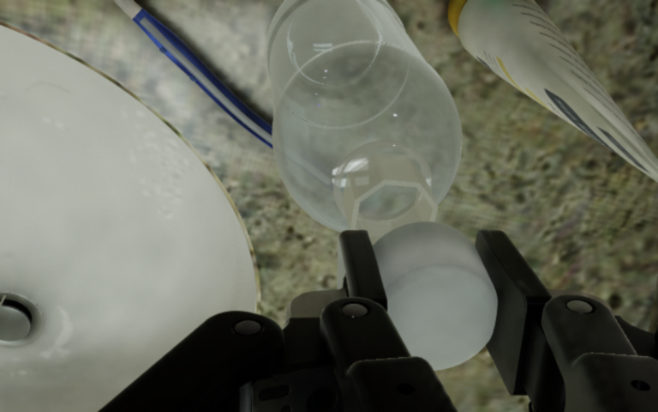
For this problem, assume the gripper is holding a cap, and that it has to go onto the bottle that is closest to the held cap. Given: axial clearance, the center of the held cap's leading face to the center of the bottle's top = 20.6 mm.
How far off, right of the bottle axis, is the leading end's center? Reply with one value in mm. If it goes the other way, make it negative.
1.8
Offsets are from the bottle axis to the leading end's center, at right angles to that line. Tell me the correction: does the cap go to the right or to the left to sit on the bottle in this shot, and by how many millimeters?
To the left, 1.8 millimeters
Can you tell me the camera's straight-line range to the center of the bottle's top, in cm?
18.5 cm
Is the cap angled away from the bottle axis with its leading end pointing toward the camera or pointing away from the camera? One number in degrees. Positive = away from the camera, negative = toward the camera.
3.9
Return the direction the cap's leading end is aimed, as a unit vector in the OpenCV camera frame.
[-0.06, -0.43, 0.90]
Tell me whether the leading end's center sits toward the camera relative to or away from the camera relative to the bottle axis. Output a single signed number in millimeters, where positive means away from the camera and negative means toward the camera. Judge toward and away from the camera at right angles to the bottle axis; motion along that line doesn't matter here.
4.4
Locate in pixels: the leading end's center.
(420, 275)
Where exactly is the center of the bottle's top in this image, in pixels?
(393, 219)
